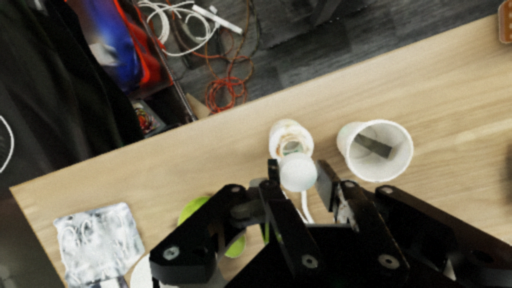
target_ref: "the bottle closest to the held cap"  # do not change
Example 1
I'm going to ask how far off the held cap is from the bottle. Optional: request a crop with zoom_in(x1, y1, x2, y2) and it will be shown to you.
zoom_in(250, 110, 350, 210)
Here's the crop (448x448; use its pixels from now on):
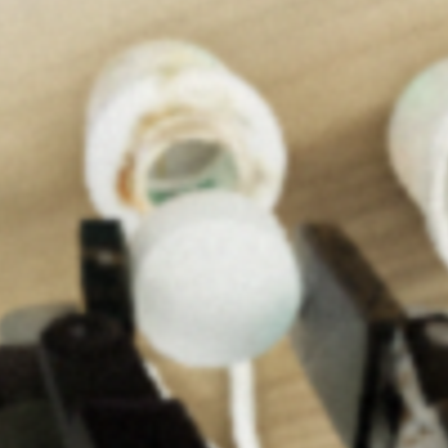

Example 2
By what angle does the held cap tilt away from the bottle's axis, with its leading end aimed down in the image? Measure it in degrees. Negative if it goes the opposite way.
-11

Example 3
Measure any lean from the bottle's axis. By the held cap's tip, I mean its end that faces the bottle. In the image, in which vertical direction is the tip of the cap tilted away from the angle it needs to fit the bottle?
Up

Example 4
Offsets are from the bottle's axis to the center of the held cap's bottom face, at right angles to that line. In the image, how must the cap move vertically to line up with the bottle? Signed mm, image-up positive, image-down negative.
+5.9 mm

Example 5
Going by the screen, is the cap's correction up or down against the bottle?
The correction is up on the screen.

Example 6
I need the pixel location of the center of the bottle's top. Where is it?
(194, 187)

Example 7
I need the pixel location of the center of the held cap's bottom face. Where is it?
(206, 263)

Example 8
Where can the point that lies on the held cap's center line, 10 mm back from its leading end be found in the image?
(215, 293)

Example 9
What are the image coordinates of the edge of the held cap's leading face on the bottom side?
(201, 334)

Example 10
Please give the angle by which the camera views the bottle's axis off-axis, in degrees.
14

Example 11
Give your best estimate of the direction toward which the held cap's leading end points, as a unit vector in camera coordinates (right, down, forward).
[0.02, -0.38, 0.93]

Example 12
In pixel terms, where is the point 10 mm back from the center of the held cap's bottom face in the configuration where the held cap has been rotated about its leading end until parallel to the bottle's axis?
(212, 282)

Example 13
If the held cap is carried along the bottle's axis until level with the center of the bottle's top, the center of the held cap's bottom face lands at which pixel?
(190, 217)
